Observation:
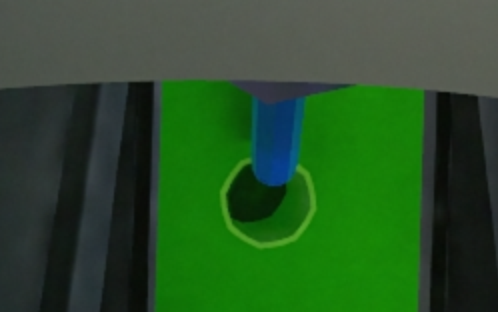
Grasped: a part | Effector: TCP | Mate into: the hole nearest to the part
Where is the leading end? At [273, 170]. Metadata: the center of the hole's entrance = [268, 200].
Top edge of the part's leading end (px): [273, 151]
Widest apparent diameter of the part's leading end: 41 px
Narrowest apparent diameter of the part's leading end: 38 px
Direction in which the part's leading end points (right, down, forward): [-0.13, 0.33, 0.94]
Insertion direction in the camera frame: [-0.23, -0.05, 0.97]
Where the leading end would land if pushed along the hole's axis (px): [269, 167]
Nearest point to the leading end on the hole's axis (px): [272, 203]
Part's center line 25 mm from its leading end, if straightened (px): [305, 189]

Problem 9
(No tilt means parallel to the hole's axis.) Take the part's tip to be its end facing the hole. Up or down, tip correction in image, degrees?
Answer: Up 22°

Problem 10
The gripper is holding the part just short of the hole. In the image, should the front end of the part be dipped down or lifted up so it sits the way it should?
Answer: up

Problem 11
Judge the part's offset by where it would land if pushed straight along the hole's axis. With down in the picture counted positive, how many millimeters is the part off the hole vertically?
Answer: -3.8 mm

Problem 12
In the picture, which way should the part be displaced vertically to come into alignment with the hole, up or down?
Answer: Down

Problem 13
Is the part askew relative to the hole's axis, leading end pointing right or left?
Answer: Right

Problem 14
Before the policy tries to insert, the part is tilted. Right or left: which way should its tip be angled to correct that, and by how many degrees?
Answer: Left, 5 degrees
